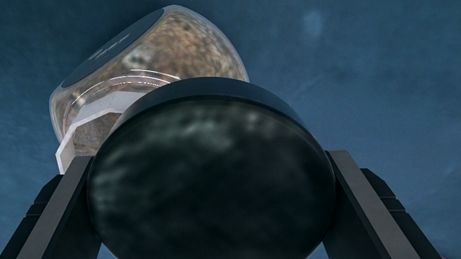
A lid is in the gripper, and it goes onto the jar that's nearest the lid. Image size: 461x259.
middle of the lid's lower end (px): [207, 179]
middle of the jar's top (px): [134, 175]
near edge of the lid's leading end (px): [230, 77]
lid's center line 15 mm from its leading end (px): [208, 214]
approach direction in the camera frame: [0.03, -0.56, 0.82]
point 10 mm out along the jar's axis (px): [129, 195]
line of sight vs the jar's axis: 44°
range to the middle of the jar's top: 11.1 cm

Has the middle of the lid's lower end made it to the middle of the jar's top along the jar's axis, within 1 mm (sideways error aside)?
no
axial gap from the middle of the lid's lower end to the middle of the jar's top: 14.5 mm
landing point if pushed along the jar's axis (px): [207, 149]
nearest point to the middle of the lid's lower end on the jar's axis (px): [126, 205]
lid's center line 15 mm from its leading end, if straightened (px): [208, 220]

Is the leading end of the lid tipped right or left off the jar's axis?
right

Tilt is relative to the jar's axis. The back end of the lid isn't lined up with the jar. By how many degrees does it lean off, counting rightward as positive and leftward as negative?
-2°

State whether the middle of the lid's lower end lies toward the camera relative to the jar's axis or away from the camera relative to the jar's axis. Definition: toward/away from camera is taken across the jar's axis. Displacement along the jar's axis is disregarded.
toward

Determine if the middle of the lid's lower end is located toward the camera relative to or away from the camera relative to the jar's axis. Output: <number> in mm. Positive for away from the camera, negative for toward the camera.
-15.8

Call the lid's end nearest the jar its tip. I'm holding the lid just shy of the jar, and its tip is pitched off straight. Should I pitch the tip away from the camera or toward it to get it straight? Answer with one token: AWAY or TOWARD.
TOWARD
